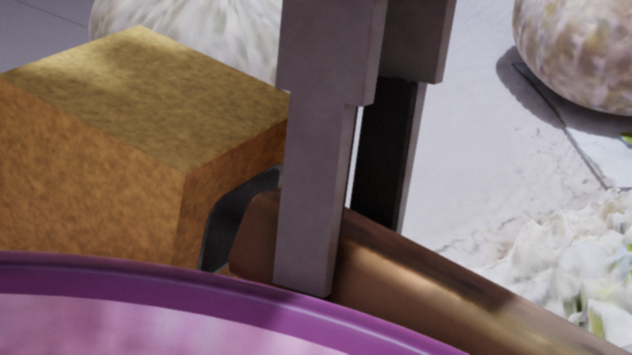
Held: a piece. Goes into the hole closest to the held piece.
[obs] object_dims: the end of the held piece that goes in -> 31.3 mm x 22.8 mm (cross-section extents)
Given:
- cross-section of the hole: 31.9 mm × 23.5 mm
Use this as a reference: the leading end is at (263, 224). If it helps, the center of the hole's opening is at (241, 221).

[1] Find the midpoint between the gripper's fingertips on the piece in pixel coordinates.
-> (340, 261)
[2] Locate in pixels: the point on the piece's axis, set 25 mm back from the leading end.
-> (345, 268)
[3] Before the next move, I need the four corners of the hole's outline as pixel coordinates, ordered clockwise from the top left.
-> (212, 205), (282, 162), (266, 234), (197, 283)
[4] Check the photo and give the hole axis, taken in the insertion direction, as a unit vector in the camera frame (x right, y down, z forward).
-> [-0.84, -0.41, 0.36]
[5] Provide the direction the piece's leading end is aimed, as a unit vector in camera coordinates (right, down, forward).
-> [-0.84, -0.42, 0.34]
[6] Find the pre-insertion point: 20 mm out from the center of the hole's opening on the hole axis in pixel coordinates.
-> (306, 255)
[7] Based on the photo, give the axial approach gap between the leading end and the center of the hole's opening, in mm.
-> 5.1
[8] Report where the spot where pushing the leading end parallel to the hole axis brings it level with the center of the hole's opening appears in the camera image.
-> (247, 216)
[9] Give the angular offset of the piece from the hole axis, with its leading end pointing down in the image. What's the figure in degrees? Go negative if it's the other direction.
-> 0
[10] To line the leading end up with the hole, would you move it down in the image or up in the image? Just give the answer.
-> Down
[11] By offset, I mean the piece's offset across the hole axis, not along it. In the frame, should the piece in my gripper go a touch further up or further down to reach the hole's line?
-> down
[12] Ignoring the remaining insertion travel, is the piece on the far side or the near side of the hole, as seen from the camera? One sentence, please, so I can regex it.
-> It is on the far side.
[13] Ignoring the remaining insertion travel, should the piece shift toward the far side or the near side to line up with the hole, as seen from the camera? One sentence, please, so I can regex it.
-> It should shift toward the near side.
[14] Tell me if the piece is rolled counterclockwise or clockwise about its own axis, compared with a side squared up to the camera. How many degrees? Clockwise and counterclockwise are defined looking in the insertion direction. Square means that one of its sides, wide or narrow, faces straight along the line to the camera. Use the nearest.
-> 18° counterclockwise
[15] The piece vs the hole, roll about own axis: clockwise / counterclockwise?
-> Clockwise
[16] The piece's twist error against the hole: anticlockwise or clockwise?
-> The twist error is clockwise.
